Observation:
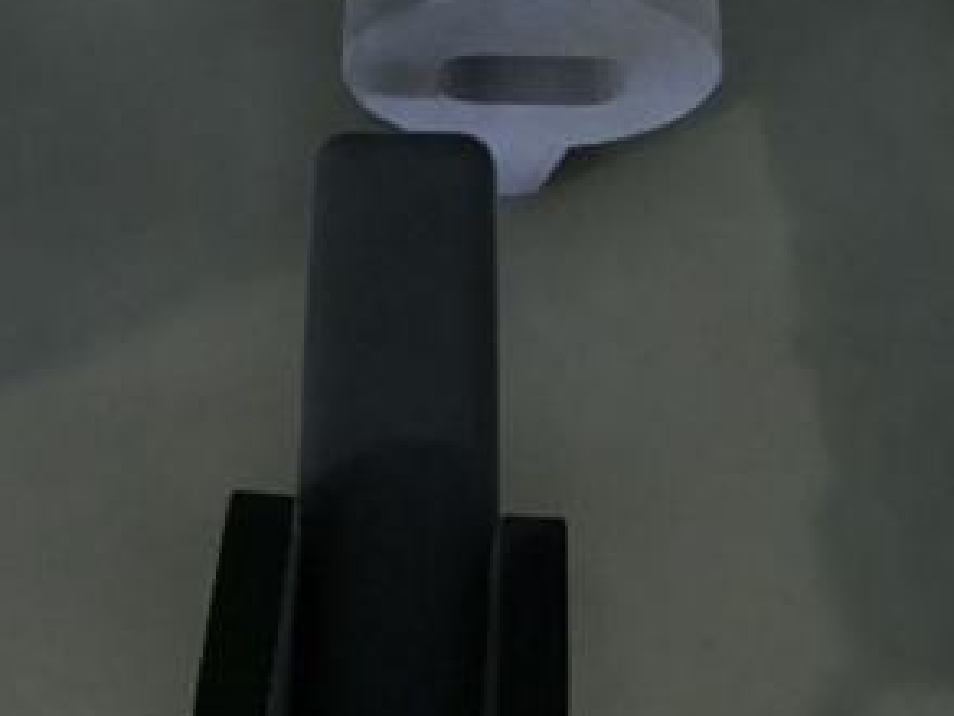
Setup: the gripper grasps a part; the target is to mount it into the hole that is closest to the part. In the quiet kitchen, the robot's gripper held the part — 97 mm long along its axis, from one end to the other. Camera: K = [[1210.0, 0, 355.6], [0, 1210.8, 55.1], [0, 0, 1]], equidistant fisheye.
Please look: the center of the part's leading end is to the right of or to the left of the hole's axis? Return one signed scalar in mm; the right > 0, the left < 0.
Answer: -17

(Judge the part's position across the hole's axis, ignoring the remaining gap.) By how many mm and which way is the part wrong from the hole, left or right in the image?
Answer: 17 mm left

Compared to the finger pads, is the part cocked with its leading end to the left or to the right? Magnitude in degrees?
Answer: Left, 3 degrees

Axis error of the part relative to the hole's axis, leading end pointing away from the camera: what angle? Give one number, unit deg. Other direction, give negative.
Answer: 4

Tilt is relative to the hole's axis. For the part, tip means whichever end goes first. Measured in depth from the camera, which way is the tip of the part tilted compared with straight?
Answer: Away from the camera
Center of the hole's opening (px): (533, 81)
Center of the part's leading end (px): (404, 140)
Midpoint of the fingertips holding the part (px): (400, 546)
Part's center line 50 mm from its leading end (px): (397, 523)
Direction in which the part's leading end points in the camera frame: [0.03, -0.87, 0.49]
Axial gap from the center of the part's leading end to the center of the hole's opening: 9 mm
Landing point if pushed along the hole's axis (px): (406, 77)
